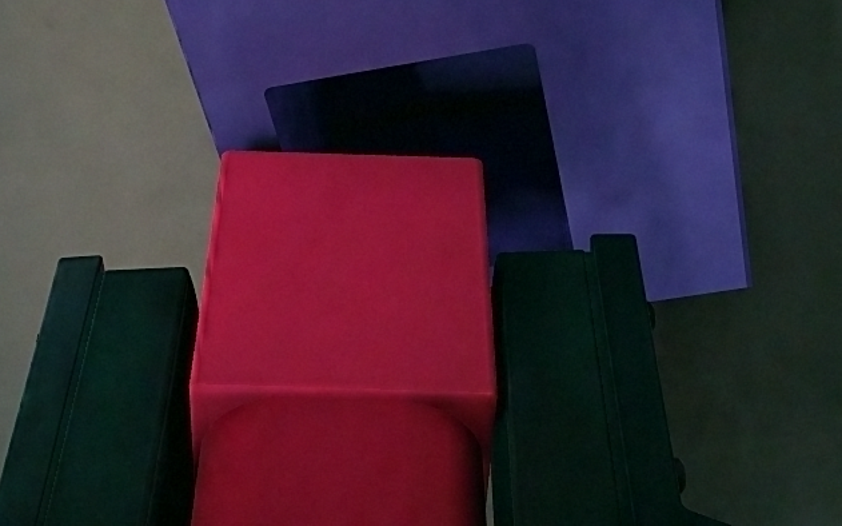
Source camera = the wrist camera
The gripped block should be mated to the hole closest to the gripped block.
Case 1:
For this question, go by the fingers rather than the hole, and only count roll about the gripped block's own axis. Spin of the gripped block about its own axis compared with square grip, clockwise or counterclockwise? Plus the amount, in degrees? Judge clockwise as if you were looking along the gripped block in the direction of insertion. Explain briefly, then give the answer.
Across its leading end, its midline runs from [225, 250] to [474, 258]
Square in the fingers, that would run from [225, 259] to [474, 249]
So it's rolled about 5° clockwise
So: 5 deg clockwise
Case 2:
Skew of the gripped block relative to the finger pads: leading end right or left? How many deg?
0 deg
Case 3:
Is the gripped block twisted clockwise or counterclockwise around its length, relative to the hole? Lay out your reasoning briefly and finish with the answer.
Across its leading end, its midline runs from [225, 250] to [474, 258]
Matched to the hole, that would run from [229, 273] to [472, 235]
So it's rolled about 14° clockwise
So: clockwise
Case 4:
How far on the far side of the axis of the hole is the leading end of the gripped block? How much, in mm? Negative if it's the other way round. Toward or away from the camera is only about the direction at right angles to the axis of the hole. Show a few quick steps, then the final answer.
Leading end at [349, 254], hole at [424, 174]
Gap along the axis ≈ 5.4 mm
Pushed straight in, it lands at [350, 226]
Its miss has a component of 52.7 px away from the camera
Scale that way ≈ 6.14 px/mm
Offset = 52.7 / 6.14 = 8.6 mm
So: 8.6
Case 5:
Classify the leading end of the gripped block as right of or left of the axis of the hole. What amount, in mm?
9.2 mm left
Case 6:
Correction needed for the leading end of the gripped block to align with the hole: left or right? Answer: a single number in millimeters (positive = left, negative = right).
-9.2
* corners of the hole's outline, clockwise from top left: [262, 88], [533, 41], [574, 253], [326, 291]
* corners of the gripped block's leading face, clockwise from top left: [221, 148], [483, 157], [466, 350], [228, 343]
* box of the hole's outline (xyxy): [262, 41, 574, 291]
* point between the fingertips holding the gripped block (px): [347, 308]
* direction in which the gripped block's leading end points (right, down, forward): [0.02, -0.58, 0.81]
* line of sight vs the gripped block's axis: 41 deg
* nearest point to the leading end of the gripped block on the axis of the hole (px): [424, 201]
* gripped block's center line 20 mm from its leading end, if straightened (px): [345, 370]
